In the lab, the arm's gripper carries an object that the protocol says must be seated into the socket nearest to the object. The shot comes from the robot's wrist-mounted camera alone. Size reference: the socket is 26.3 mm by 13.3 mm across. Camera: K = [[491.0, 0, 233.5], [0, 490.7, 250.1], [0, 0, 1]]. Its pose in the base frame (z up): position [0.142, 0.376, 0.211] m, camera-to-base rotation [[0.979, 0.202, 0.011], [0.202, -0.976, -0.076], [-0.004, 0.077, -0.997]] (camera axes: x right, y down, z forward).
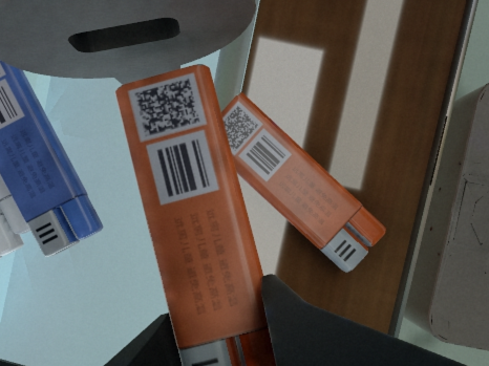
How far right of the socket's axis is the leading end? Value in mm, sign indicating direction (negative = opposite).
7.1
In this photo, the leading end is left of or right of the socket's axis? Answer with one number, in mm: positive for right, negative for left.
7.1
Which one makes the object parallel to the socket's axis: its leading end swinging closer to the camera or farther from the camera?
closer
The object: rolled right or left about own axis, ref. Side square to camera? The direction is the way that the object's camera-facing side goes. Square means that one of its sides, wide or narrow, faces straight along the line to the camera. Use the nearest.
left
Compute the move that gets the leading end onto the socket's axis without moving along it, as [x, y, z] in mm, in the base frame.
[-5.7, -2.3, 8.5]
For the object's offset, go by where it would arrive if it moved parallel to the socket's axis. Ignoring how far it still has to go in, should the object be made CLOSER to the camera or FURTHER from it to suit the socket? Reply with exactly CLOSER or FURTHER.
CLOSER
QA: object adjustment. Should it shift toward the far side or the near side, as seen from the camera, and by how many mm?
Near side, 7.7 mm
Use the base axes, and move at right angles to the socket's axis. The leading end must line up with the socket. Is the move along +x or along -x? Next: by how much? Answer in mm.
5.7 mm -x
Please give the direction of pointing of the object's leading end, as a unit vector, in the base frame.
[-0.44, 0.89, -0.14]
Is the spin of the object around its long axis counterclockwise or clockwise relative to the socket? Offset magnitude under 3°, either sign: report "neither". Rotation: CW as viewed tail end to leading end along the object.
neither
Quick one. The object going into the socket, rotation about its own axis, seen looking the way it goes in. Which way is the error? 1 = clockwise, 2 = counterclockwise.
2
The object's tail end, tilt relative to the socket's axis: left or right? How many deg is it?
3° right
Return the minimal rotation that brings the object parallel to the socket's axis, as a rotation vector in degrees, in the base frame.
[8, 3, -4]
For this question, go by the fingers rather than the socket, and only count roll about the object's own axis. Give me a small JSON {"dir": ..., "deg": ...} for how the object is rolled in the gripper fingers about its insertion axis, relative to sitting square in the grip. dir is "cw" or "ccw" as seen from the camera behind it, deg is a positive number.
{"dir": "cw", "deg": 4}
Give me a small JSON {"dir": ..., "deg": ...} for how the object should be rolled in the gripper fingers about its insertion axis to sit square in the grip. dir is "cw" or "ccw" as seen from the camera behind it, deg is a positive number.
{"dir": "ccw", "deg": 4}
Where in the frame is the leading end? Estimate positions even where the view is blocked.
(163, 83)
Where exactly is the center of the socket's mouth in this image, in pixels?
(125, 36)
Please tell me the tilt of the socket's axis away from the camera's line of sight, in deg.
69
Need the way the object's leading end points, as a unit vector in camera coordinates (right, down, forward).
[-0.25, -0.97, 0.07]
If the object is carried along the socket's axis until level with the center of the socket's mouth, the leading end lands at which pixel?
(156, 43)
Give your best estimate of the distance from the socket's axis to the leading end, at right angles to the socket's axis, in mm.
10.5
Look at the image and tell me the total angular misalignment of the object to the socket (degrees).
9
